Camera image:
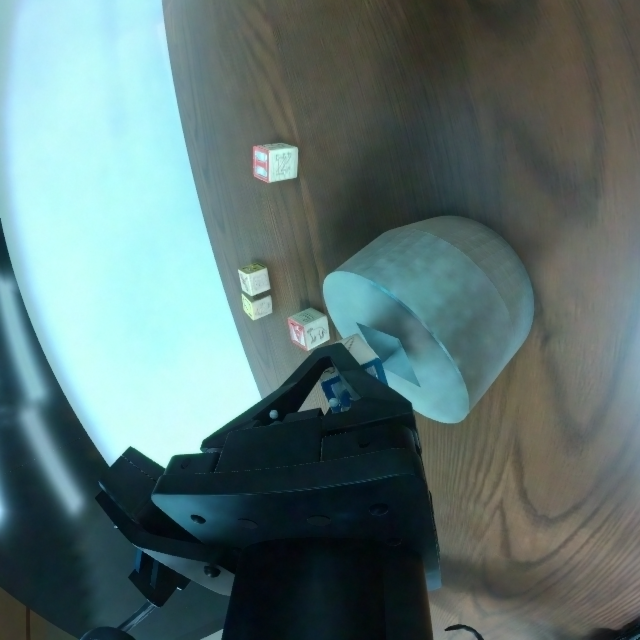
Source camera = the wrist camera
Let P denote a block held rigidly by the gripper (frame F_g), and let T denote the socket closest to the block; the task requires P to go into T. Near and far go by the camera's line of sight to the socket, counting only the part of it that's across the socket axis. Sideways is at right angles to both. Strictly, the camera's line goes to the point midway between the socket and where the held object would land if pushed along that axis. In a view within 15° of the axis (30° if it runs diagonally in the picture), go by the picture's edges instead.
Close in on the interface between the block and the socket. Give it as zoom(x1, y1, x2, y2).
zoom(310, 290, 460, 440)
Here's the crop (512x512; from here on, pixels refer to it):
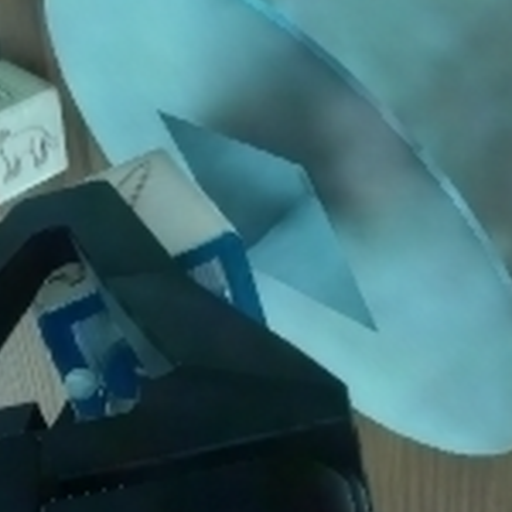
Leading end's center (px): (226, 261)
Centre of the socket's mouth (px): (267, 220)
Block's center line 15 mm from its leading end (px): (136, 302)
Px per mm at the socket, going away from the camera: 2.2
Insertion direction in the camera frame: [0.75, -0.62, 0.25]
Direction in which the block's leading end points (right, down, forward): [0.92, -0.39, 0.07]
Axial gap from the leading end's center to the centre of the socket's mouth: 0.95 cm
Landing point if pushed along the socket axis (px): (268, 220)
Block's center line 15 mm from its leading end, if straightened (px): (155, 327)

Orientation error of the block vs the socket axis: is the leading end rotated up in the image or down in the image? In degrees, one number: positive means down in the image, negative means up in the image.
+18

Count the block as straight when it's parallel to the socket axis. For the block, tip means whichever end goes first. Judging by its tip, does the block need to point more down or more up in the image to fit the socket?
up

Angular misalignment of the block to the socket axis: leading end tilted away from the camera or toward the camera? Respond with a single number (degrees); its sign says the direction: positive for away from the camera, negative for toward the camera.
-7

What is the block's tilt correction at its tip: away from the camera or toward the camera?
The tip needs 7° away from the camera.

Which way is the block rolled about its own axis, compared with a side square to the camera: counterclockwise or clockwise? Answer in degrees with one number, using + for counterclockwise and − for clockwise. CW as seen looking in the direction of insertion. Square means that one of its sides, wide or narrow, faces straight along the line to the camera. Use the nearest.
-35

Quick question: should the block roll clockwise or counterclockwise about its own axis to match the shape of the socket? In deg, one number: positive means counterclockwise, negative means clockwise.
-1

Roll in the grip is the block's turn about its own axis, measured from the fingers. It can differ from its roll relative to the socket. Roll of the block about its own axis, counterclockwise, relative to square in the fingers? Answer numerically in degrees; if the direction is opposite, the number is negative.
+2
